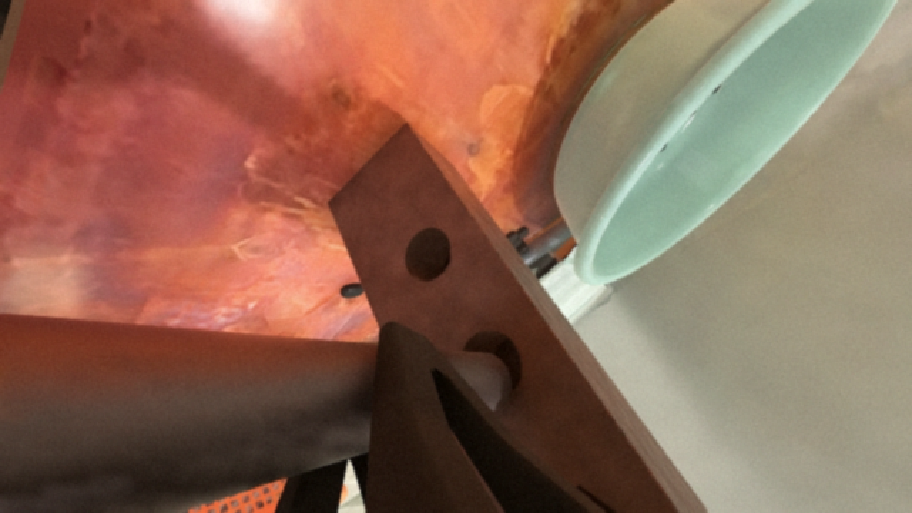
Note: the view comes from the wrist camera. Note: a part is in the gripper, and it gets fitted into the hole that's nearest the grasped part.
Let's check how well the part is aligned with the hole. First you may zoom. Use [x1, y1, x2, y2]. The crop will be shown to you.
[400, 290, 580, 470]
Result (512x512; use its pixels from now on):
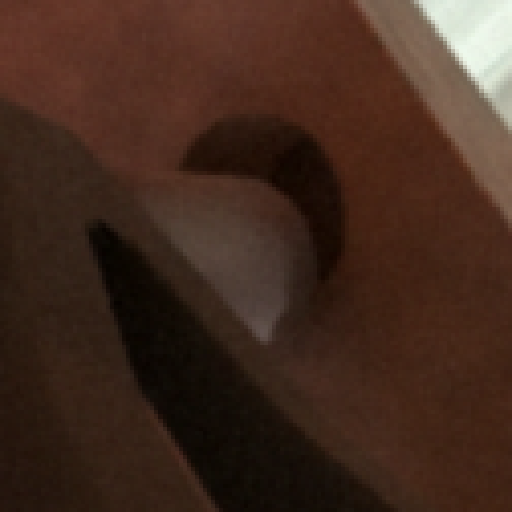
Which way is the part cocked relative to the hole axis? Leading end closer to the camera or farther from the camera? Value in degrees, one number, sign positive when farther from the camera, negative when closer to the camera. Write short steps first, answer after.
If it were straight, the part would be seen about 25° from end-on
It's seen about 22° from end-on
Its back end leans 25 - 22 = 3° closer to the camera, so its leading end points farther from the camera
Final answer: 3
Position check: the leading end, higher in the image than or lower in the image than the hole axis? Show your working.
Leading end at [239, 259], hole at [254, 211]
Gap along the axis ≈ 4.1 mm
Pushed straight in, it lands at [251, 257]
Its miss has a component of 46.1 px down in the image
Scale that way ≈ 7.26 px/mm
Offset = 46.1 / 7.26 = 6.3 mm
Final answer: Lower
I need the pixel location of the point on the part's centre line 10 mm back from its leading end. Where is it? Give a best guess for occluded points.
[211, 262]
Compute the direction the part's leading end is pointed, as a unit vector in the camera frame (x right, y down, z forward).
[0.44, 0.27, 0.85]
